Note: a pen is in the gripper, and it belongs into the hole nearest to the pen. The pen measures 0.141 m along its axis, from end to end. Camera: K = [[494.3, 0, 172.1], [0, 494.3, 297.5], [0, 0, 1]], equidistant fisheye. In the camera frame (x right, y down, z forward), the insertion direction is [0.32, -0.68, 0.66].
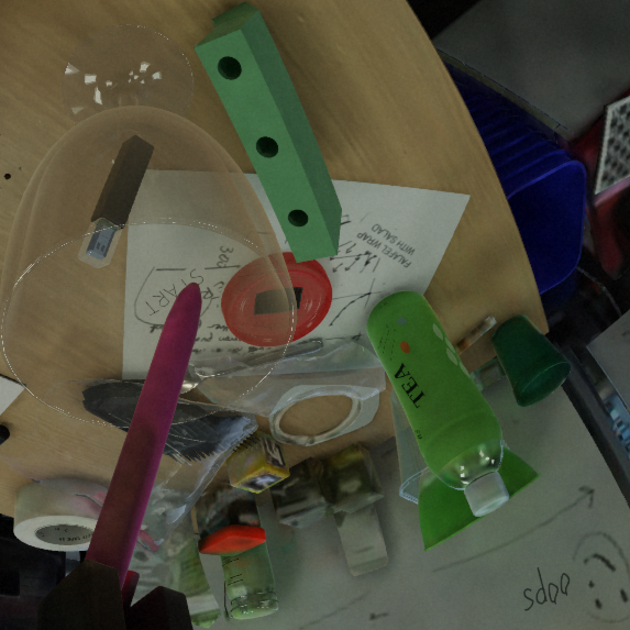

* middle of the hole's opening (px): [267, 147]
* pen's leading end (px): [195, 283]
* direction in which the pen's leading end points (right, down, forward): [0.25, -0.73, 0.64]
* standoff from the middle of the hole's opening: 0.1120 m
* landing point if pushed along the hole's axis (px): [259, 131]
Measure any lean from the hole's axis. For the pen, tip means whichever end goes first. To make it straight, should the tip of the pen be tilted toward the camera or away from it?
The tip should be tilted 2° away from the camera.
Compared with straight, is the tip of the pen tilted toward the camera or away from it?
The tip is tilted 2° toward the camera.
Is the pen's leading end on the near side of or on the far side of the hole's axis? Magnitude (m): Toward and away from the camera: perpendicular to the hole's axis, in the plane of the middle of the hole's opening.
0.0066 m to the near side
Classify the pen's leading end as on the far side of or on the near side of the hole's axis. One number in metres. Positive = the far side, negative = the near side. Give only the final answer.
-0.0066
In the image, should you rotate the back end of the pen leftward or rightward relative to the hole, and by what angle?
Leftward, 5°
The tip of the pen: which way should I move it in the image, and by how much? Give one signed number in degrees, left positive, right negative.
-5°
